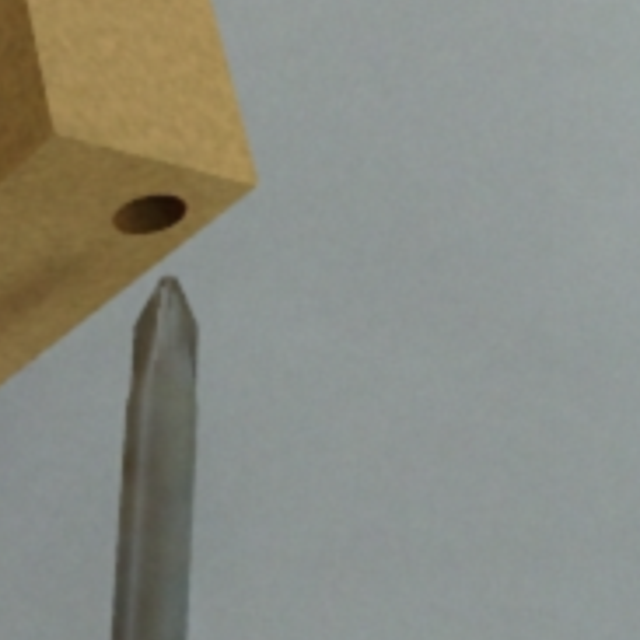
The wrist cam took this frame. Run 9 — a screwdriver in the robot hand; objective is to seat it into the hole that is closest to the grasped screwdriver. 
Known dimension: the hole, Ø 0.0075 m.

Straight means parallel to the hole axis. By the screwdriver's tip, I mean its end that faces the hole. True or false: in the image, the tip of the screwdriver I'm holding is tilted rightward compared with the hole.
True
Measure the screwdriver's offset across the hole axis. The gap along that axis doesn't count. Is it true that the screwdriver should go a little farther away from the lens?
Yes
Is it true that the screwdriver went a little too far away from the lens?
No
